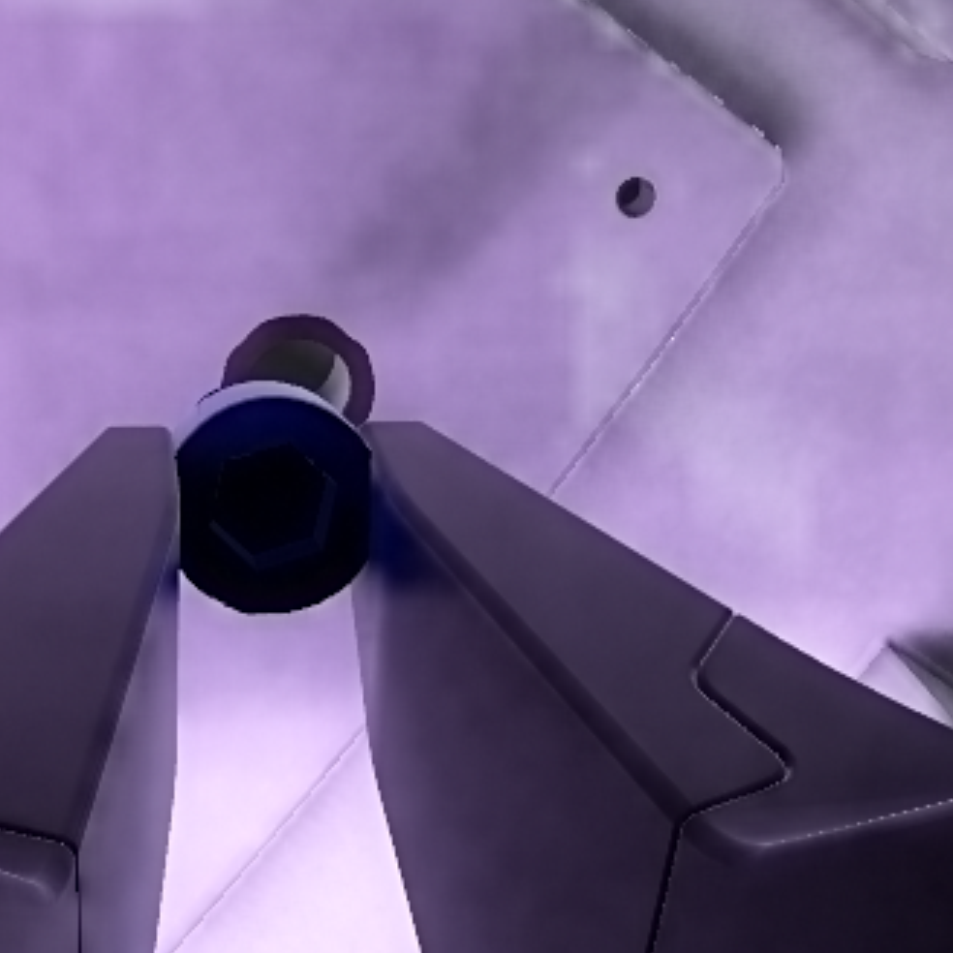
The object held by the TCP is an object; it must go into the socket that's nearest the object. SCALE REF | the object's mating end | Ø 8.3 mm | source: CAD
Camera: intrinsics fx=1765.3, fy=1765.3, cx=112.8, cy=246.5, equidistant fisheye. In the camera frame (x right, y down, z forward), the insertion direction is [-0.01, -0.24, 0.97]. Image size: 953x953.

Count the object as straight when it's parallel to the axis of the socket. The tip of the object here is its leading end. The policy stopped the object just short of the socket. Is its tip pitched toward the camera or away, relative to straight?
Its tip is pitched away from the camera.
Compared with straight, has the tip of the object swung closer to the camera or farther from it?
farther
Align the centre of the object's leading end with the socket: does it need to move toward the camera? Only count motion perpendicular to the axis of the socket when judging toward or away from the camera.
No
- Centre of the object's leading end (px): (238, 439)
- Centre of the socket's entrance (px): (298, 390)
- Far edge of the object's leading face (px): (254, 493)
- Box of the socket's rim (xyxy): [244, 339, 351, 441]
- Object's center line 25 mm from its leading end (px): (269, 498)
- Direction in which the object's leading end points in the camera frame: [0.00, -0.03, 1.00]
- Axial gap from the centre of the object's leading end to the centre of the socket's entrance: 15.3 mm
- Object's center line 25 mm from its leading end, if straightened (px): (271, 584)
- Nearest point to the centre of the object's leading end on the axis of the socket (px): (321, 457)
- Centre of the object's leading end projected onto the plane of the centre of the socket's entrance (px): (223, 373)
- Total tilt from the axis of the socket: 12°
